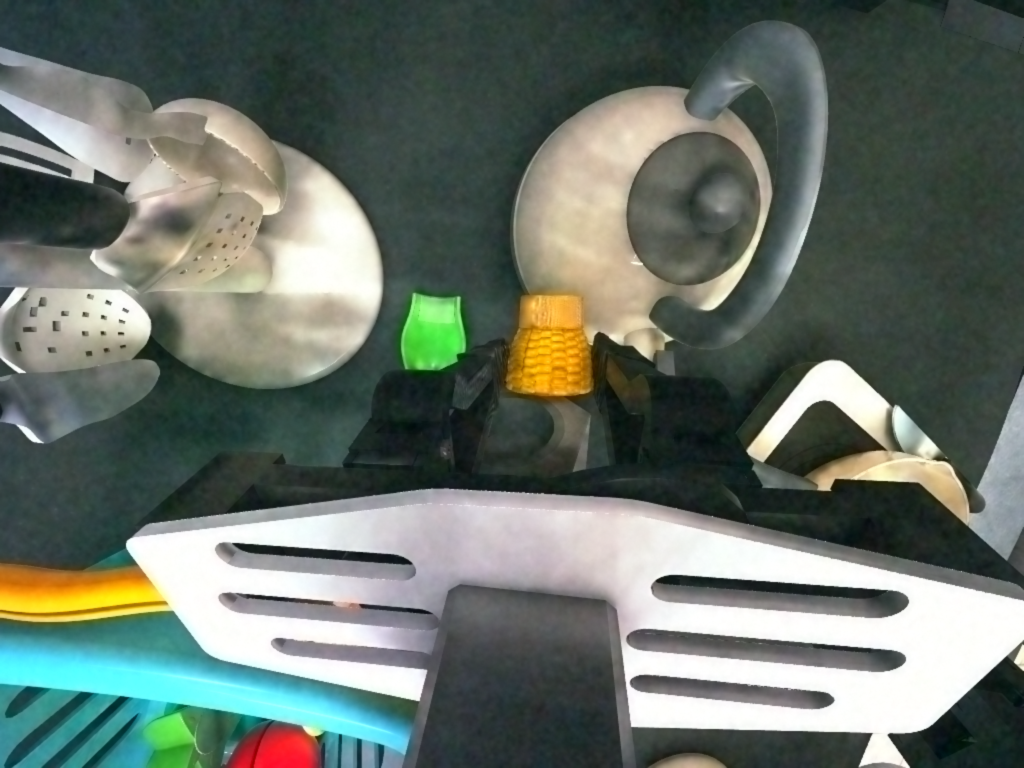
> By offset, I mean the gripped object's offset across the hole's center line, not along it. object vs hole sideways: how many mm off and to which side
18.3 mm, right
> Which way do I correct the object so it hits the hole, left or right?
left
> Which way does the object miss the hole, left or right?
right
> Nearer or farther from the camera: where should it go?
farther
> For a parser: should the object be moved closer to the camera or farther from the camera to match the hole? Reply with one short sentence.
It should be moved farther from the camera.
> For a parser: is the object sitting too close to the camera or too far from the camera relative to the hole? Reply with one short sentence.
It is too close to the camera.
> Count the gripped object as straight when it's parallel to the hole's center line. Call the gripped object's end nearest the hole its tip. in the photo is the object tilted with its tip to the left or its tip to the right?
left
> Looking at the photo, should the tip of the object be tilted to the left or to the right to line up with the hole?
To the right.
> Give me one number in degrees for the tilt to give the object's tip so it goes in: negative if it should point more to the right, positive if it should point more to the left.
-3°
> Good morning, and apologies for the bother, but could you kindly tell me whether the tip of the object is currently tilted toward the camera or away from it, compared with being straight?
Toward
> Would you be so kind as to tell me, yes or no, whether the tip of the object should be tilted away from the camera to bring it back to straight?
Yes
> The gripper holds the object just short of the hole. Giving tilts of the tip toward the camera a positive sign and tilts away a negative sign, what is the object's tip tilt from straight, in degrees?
+26°
